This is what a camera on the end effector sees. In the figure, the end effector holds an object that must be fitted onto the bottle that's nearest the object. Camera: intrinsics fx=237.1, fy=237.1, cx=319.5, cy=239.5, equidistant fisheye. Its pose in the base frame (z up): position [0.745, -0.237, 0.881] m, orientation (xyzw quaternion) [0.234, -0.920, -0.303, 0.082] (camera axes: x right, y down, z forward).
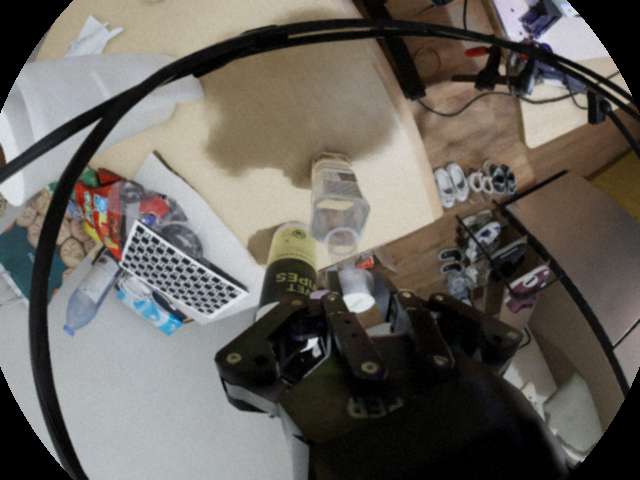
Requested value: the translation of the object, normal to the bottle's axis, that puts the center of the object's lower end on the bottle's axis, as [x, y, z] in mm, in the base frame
[4.6, -0.6, 0.0]
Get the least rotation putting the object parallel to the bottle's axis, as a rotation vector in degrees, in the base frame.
[6, 5, 0]
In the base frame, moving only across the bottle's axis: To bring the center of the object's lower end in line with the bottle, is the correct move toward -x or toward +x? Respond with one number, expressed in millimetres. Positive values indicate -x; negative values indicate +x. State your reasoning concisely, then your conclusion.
Move to the right ≈ -3.2 mm, along [-0.78, -0.63, 0.00]
Move further from the camera ≈ -3.3 mm, along [-0.63, 0.78, 0.00]
x: -3.2 × -0.78 + -3.3 × -0.63 = 4.6 mm
So: -4.6
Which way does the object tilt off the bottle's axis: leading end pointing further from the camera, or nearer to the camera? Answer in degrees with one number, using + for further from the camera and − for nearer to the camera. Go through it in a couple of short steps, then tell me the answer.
If it were straight, the object would be seen about 47° from end-on
It's seen about 54° from end-on
Its back end leans 54 - 47 = 7° further from the camera, so its leading end points nearer to the camera
So: -7
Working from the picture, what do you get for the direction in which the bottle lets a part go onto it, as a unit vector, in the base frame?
[0.00, 0.00, -1.00]
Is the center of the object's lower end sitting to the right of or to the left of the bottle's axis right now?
Right
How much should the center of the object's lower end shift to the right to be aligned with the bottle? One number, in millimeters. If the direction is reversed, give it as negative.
-3.2
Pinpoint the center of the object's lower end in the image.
(351, 280)
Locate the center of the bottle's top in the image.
(344, 256)
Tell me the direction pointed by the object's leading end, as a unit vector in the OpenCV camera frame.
[-0.04, -0.69, 0.72]
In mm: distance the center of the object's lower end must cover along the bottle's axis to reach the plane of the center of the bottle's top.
25.7 mm
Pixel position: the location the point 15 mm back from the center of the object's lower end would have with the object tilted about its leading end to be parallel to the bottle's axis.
(353, 295)
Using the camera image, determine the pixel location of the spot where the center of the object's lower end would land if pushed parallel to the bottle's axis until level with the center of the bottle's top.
(348, 258)
